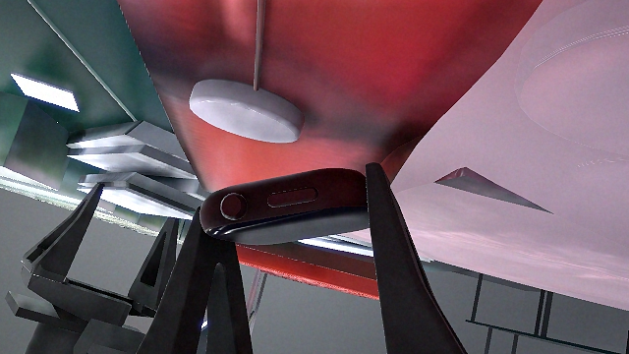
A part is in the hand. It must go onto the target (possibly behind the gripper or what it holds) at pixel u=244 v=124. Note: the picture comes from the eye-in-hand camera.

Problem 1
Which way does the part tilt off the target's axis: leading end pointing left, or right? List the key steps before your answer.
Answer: Leading end at [294, 188]
10 mm back along its center line: [298, 225]
If it were straight, that would be at [284, 224]
The difference has a component of 13.4 px right
At about 3.82 px/mm, that's 13.4 / 3.82 = 3.5 mm
Its back end leans asin(3.5 / 10) = 20° that way, so its leading end points left
So: Left

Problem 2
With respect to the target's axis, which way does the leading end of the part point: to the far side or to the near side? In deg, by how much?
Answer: Far side, 5°

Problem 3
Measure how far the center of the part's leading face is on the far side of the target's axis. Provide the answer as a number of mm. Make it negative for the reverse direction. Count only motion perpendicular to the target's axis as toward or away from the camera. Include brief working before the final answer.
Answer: Leading end at [294, 188], target at [244, 124]
Gap along the axis ≈ 12.3 mm
Pushed straight on, it lands at [306, 144]
Its miss has a component of 3.0 px to the far side
Scale that way ≈ 0.96 px/mm
Offset = 3.0 / 0.96 = 3.1 mm
So: 3.1

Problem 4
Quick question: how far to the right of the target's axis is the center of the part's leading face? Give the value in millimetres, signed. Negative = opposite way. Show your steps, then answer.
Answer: Leading end at [294, 188], target at [244, 124]
Gap along the axis ≈ 12.3 mm
Pushed straight on, it lands at [306, 144]
Its miss has a component of 65.0 px right
Scale that way ≈ 3.79 px/mm
Offset = 65.0 / 3.79 = 17.2 mm
So: 17.2

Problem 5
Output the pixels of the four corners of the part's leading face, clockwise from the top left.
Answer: [193, 189], [353, 159], [379, 187], [251, 209]
